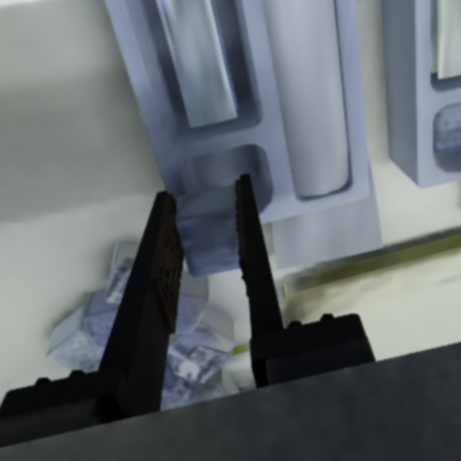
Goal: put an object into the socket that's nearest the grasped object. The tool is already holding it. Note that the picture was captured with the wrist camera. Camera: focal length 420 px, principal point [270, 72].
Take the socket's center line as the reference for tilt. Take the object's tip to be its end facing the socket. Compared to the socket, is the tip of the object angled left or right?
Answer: Right.
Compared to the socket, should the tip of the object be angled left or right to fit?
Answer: Left.
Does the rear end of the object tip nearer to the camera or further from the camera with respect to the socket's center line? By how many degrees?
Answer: nearer, 1°
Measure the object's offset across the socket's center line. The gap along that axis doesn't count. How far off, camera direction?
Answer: 14.2 mm too far from the camera.
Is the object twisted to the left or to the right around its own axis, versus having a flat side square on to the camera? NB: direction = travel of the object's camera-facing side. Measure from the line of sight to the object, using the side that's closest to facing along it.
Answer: left
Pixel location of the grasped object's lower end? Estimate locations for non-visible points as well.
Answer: [215, 216]
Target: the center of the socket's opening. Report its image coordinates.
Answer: [228, 184]
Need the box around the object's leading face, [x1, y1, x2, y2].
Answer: [176, 182, 251, 248]
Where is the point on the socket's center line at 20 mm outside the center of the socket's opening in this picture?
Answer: [232, 216]
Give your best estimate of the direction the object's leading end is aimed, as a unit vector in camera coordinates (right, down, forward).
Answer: [-0.11, -0.38, 0.92]
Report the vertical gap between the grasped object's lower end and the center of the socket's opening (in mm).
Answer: 2.7 mm
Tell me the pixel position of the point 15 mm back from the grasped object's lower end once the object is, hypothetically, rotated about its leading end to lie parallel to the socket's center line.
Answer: [216, 241]
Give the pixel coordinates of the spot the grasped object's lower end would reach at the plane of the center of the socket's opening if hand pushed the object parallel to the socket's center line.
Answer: [215, 212]
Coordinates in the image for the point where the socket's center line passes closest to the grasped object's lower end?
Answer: [228, 188]
